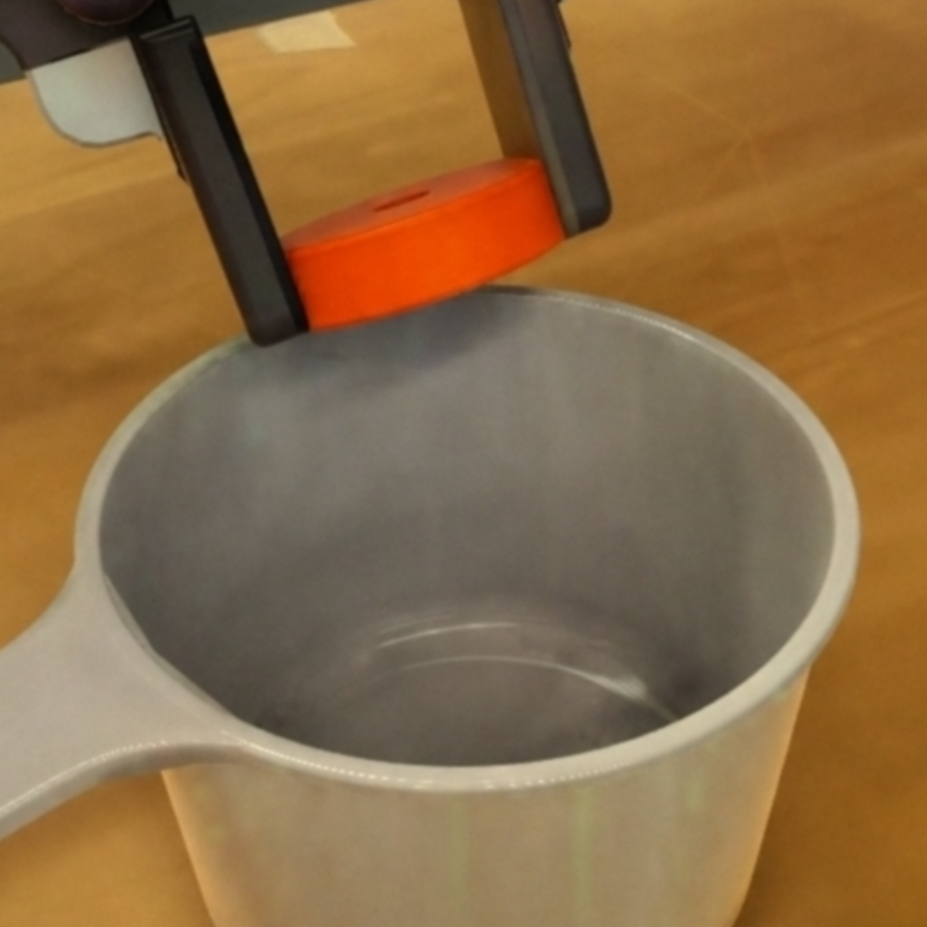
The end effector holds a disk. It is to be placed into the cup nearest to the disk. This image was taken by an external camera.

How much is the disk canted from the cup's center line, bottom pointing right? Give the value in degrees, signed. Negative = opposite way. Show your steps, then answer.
Bottom at (429, 278)
10 mm back along its center line: (402, 201)
If it were straight, that would be at (426, 206)
The difference has a component of 23.9 px left
At about 8.29 px/mm, that's 23.9 / 8.29 = 2.9 mm
Its top leans asin(2.9 / 10) = 17° that way, so its bottom points right
Answer: 17
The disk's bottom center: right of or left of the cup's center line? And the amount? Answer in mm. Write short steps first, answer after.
Bottom at (429, 278), cup at (468, 485)
Gap along the axis ≈ 8.9 mm
Pushed straight in, it lands at (431, 338)
Its miss has a component of 32.5 px left
Scale that way ≈ 8.35 px/mm
Offset = 32.5 / 8.35 = 3.9 mm
Answer: 3.9 mm left
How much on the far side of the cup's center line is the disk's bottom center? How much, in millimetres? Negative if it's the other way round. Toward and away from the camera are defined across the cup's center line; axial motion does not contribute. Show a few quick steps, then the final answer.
Bottom at (429, 278), cup at (468, 485)
Gap along the axis ≈ 8.9 mm
Pushed straight in, it lands at (431, 338)
Its miss has a component of 146.7 px farther from the camera
Scale that way ≈ 4.92 px/mm
Offset = 146.7 / 4.92 = 29.8 mm
Answer: 29.8
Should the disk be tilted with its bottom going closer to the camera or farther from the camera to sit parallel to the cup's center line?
farther
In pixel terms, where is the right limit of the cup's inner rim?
(827, 473)
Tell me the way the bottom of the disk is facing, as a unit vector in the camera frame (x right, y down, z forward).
[0.31, 0.91, 0.29]
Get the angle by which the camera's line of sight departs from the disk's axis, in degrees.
81
